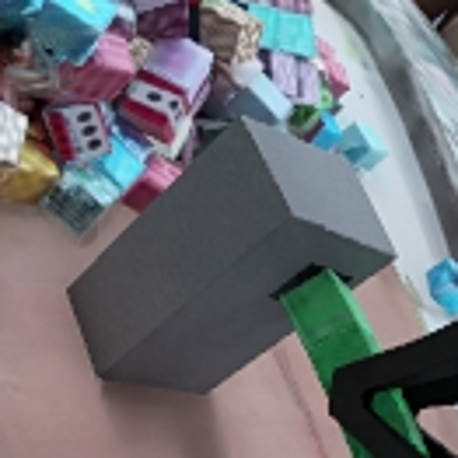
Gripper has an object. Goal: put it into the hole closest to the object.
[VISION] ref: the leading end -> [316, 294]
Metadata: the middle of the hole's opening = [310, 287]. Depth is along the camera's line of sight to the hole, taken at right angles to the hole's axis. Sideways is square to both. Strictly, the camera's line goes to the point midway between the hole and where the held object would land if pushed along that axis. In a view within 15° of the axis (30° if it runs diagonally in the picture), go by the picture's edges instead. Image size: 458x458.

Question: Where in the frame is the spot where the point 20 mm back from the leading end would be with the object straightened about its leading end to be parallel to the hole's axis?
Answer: [339, 350]
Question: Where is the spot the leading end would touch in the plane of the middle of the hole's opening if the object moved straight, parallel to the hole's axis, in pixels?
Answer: [313, 287]
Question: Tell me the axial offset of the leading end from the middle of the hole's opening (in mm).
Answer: 3 mm
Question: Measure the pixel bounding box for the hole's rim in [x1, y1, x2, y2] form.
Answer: [266, 262, 353, 310]
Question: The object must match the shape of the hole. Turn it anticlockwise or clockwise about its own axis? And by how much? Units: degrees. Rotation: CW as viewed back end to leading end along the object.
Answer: Unclear from this view: probably between 6 degrees clockwise and 22 degrees anticlockwise. I'd look again from closer, or from another side.
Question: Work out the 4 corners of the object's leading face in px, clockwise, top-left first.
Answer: [278, 297], [329, 267], [352, 292], [303, 320]
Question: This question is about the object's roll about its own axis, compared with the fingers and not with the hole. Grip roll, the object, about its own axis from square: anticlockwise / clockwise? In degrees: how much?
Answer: Unclear from this view: somewhere between 26 degrees clockwise and 2 degrees anticlockwise. A closer look or another angle would help.
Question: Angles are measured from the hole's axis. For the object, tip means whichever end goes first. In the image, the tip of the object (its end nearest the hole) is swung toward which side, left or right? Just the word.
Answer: left
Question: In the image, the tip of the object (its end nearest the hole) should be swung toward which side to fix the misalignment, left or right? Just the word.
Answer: right
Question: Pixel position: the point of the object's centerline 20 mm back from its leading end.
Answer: [342, 347]
